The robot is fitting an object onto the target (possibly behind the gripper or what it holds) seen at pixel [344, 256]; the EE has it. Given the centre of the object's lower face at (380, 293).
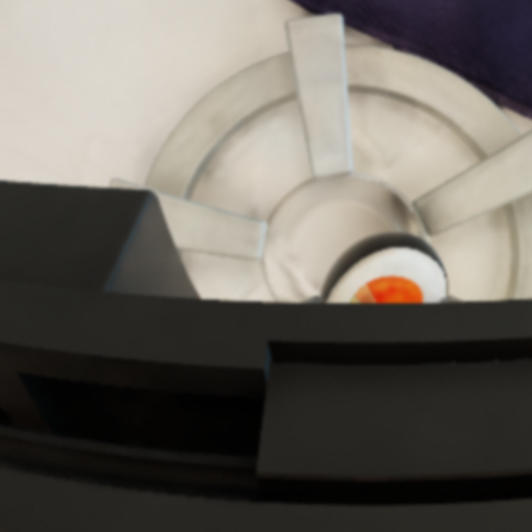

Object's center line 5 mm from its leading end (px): (381, 298)
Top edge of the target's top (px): (345, 195)
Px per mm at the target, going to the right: 3.5
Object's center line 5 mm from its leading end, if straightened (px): (380, 295)
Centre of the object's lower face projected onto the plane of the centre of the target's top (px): (377, 286)
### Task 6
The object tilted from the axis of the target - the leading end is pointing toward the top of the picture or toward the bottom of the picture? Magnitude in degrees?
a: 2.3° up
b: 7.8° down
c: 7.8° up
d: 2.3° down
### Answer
c
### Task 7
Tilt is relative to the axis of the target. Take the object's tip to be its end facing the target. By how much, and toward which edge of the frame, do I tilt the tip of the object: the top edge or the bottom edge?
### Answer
7.8° toward the bottom edge
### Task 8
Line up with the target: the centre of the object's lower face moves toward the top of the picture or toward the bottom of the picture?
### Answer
Up
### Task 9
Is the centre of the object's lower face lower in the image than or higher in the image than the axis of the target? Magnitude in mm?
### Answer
Lower, 8.7 mm
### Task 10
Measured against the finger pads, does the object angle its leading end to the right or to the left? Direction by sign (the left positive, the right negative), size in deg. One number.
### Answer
5.2
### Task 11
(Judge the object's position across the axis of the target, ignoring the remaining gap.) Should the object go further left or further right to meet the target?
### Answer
left
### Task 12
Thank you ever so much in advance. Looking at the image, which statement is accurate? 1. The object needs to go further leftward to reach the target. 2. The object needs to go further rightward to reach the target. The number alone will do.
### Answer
1
